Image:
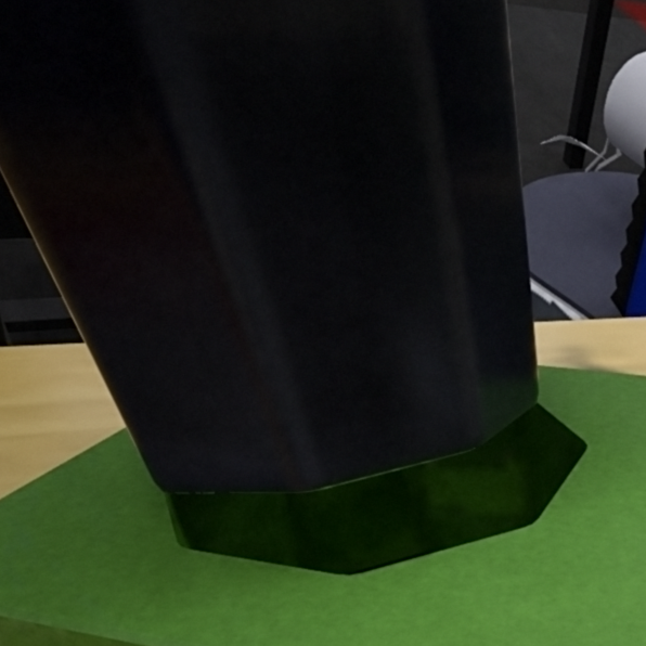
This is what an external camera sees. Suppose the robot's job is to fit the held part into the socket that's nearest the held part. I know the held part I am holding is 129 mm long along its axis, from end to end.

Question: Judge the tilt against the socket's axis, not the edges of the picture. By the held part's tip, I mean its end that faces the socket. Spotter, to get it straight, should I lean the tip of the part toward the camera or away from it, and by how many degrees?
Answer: Away from the camera, 10°
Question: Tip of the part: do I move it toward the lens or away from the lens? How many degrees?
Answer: Away from the lens, 10°
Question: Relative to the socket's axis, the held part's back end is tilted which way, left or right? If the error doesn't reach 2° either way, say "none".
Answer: left
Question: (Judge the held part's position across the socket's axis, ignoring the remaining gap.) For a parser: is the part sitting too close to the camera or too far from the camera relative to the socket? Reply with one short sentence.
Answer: It is too close to the camera.
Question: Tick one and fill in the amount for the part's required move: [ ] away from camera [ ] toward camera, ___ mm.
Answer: Away from camera, 1.5 mm
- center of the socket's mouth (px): [377, 457]
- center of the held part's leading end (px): [349, 432]
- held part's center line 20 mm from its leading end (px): [308, 282]
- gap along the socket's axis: 5.2 mm
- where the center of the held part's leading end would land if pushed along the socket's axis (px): [356, 465]
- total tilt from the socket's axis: 11°
